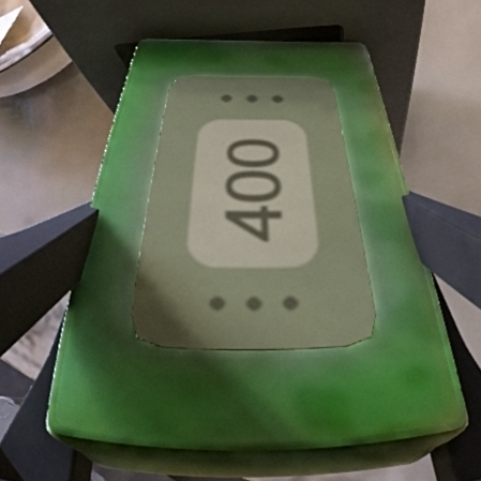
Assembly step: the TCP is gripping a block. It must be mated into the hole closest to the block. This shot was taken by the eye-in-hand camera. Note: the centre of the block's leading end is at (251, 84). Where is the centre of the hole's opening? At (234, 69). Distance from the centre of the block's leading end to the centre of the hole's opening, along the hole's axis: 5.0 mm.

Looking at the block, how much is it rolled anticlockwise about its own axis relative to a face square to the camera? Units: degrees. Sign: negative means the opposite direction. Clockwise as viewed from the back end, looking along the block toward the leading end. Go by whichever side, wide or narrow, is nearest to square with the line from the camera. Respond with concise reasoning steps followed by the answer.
Across its leading end, its midline runs from (144, 82) to (358, 85)
Square to the camera, that would run from (144, 82) to (358, 85)
So it's rolled about 0°
Final answer: 0
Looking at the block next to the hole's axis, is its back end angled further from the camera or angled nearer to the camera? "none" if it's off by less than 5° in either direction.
nearer
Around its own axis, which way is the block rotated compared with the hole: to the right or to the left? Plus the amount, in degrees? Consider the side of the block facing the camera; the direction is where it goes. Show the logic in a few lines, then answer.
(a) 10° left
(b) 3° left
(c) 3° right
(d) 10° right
Across its leading end, its midline runs from (144, 82) to (358, 85)
Matched to the hole, that would run from (148, 96) to (359, 70)
So it's rolled about 10° to the right
Final answer: d
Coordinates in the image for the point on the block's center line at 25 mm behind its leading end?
(251, 153)
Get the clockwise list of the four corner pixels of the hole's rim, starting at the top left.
(111, 43), (343, 23), (346, 89), (150, 104)
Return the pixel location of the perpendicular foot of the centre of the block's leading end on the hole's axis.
(233, 84)
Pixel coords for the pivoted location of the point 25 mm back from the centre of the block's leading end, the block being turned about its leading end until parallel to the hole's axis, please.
(250, 172)
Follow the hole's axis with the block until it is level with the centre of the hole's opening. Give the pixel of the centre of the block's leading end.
(251, 69)
